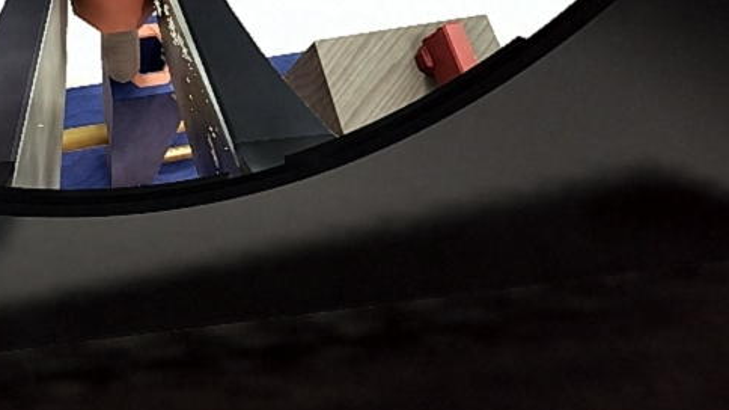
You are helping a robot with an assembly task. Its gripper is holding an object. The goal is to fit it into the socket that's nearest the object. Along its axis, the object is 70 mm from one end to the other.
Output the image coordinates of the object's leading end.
x=123, y=72

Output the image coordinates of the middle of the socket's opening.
x=148, y=54

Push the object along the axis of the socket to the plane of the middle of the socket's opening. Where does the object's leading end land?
x=123, y=73

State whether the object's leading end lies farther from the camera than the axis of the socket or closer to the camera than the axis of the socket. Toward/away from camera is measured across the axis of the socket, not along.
closer

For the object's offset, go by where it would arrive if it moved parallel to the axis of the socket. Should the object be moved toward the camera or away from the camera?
away from the camera

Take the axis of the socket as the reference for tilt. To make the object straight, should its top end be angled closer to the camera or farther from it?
It should be angled closer to the camera.

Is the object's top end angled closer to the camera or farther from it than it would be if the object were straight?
It's angled farther from the camera.

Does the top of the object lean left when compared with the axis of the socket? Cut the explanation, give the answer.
yes
